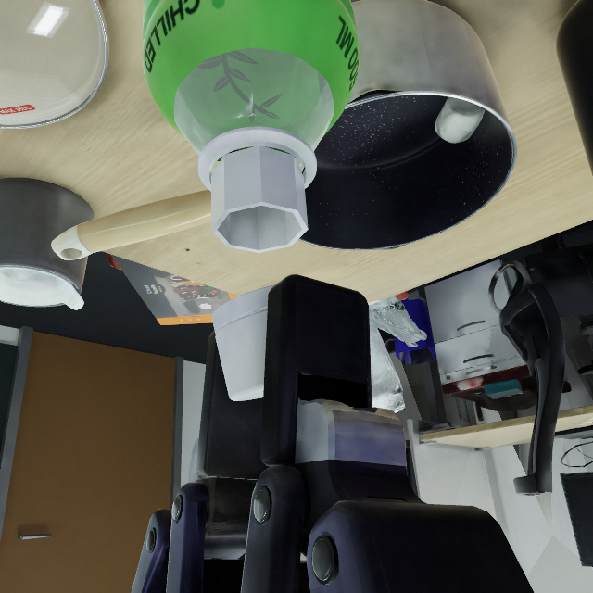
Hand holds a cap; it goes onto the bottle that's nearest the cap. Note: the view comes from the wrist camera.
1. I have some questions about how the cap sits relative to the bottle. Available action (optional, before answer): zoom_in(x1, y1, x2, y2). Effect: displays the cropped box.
zoom_in(170, 160, 360, 350)
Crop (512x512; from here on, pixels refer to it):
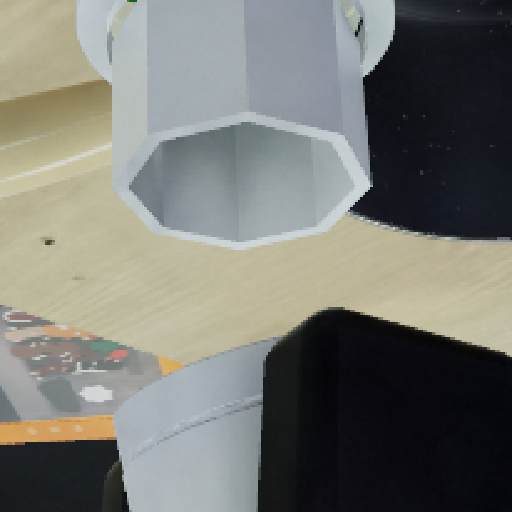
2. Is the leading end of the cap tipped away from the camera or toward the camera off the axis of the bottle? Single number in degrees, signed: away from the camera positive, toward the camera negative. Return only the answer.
-8
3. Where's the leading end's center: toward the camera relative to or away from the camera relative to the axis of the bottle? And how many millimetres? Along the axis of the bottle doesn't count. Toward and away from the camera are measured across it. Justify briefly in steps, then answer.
Leading end at x=275, y=383, bottle at x=243, y=187
Gap along the axis ≈ 20.4 mm
Pushed straight on, it lands at x=265, y=188
Its miss has a component of 2.3 px away from the camera
Scale that way ≈ 5.46 px/mm
Offset = 2.3 / 5.46 = 0.4 mm
So: Away, 0.4 mm
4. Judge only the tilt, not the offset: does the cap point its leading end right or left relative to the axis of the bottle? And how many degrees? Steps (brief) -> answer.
Leading end at x=275, y=383
10 mm back along its center line: x=301, y=489
If it were straight, that would be at x=280, y=488
The difference has a component of 21.3 px right
At about 11.34 px/mm, that's 21.3 / 11.34 = 1.9 mm
Its rear end leans asin(1.9 / 10) = 11° that way, so its leading end points left
So: Left, 11°
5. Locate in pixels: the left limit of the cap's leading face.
x=113, y=421
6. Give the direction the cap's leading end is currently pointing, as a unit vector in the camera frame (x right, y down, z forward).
[-0.25, -0.94, 0.25]
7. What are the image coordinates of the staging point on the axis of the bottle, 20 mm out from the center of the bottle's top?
x=251, y=378
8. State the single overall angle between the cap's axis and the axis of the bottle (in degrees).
13°
